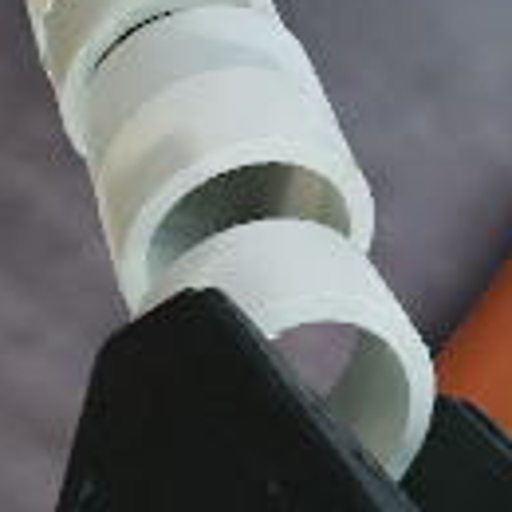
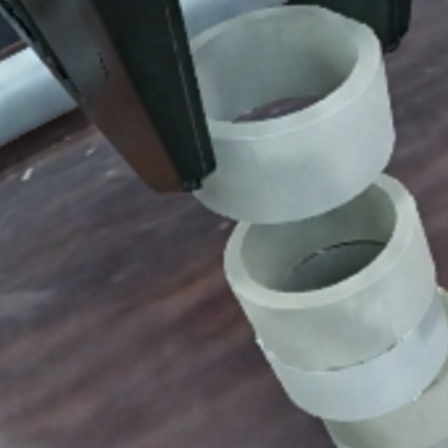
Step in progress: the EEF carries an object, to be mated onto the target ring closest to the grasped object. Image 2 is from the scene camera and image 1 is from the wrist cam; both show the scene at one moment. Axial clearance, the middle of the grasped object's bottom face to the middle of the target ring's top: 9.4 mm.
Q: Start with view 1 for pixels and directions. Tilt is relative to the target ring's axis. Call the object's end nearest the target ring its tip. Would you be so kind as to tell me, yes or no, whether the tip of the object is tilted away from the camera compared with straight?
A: Yes

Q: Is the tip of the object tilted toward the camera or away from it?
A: away

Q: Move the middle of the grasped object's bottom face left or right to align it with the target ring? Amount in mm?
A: 2.1 mm right

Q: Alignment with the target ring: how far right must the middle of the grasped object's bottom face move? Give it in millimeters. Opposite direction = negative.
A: 2.1
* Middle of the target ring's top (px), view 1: (249, 249)
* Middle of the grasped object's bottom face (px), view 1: (253, 342)
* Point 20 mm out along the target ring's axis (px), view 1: (320, 439)
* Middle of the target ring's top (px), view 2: (317, 231)
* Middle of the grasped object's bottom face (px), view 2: (288, 148)
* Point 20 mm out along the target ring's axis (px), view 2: (249, 71)
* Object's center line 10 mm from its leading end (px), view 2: (267, 66)
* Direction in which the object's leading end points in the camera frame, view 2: [0.19, 0.75, 0.63]
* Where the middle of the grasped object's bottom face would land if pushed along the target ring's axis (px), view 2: (317, 217)
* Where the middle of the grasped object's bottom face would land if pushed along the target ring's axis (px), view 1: (223, 257)

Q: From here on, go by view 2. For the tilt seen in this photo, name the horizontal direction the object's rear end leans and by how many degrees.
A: Right, 6.2°

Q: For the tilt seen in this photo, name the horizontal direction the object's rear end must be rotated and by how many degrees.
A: Left, 6.2°
